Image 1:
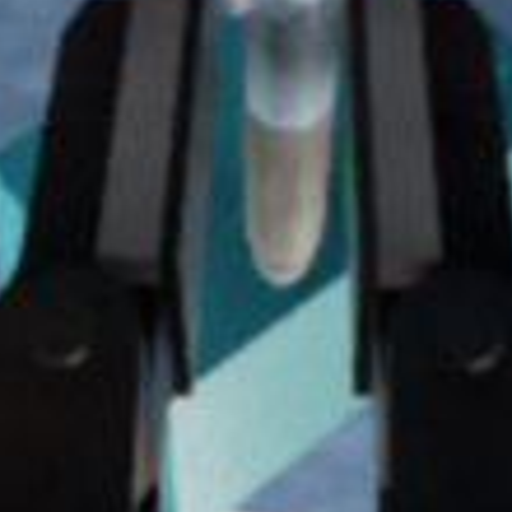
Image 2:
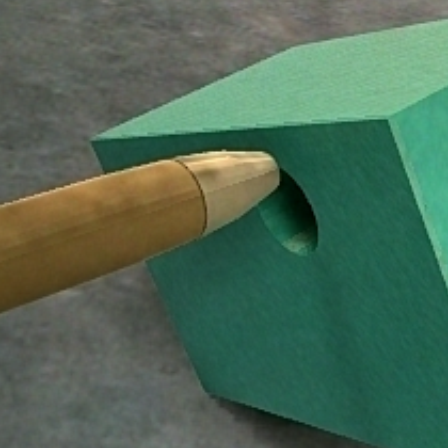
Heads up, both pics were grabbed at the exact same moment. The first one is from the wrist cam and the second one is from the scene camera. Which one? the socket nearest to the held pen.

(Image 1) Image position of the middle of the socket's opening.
(282, 226)
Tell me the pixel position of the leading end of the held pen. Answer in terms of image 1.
(281, 269)
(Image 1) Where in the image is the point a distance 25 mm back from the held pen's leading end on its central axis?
(285, 198)
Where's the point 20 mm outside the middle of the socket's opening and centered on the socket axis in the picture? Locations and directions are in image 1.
(284, 143)
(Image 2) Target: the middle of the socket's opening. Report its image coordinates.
(284, 209)
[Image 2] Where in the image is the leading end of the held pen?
(269, 170)
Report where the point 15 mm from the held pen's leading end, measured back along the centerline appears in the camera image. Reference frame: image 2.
(168, 203)
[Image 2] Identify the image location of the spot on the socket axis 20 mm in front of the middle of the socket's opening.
(155, 281)
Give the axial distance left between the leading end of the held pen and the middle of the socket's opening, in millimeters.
3
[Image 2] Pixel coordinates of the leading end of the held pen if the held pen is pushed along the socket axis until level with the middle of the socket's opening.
(289, 160)
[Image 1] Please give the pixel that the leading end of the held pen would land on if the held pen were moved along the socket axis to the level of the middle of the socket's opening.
(281, 282)
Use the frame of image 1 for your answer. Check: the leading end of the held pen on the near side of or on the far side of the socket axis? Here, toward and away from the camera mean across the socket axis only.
near side
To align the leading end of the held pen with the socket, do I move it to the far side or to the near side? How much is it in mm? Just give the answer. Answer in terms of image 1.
9 mm to the far side
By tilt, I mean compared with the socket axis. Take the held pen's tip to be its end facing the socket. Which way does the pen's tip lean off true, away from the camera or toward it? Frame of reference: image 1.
Away
